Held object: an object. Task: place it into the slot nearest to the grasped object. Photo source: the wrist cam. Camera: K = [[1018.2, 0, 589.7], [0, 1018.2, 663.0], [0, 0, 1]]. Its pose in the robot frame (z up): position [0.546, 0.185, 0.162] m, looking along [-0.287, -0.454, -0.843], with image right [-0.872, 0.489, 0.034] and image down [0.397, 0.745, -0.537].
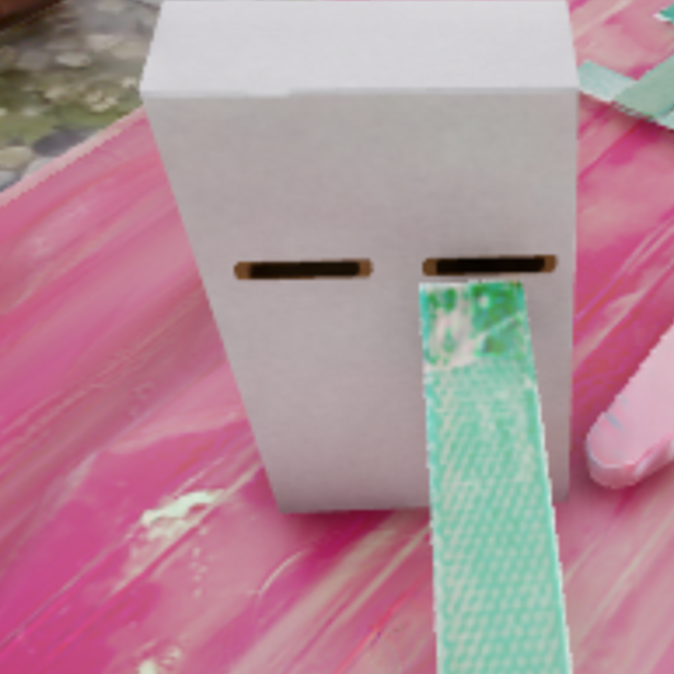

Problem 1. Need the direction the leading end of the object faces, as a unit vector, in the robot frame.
[-0.40, -0.91, 0.05]

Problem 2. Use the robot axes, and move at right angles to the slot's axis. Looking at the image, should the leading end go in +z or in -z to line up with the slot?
-z

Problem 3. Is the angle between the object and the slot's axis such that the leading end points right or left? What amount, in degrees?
left, 1°

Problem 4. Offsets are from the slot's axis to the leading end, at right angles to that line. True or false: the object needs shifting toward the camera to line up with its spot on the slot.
False

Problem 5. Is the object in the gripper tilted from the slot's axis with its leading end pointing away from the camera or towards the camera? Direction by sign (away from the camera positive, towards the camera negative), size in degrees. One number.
-3

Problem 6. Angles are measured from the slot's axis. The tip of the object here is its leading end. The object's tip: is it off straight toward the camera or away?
Toward, by 3°.

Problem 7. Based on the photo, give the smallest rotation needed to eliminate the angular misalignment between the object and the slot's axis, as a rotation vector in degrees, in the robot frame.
[3, -1, -1]
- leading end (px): (471, 284)
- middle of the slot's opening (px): (490, 265)
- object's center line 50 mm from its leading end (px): (486, 557)
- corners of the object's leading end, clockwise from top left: (420, 284), (521, 279), (521, 284), (421, 289)
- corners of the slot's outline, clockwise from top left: (433, 259), (544, 256), (544, 271), (435, 274)
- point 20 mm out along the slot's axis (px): (494, 349)
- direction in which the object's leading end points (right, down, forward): [-0.09, -0.87, 0.49]
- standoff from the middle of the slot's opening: 12 mm
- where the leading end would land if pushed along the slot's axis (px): (469, 232)
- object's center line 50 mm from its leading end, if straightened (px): (480, 546)
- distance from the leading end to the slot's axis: 7 mm
